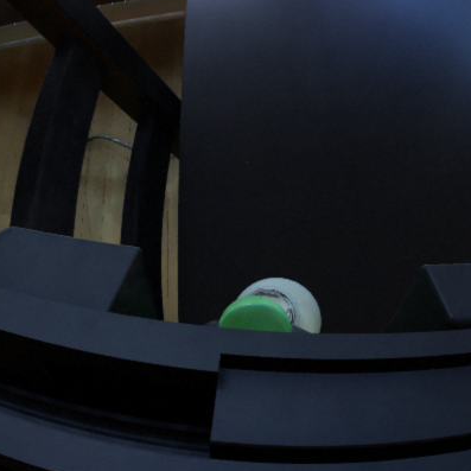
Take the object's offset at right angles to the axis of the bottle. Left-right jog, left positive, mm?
-2.6 mm
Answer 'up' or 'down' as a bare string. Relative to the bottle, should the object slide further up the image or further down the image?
up
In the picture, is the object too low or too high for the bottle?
It's too low in the picture.
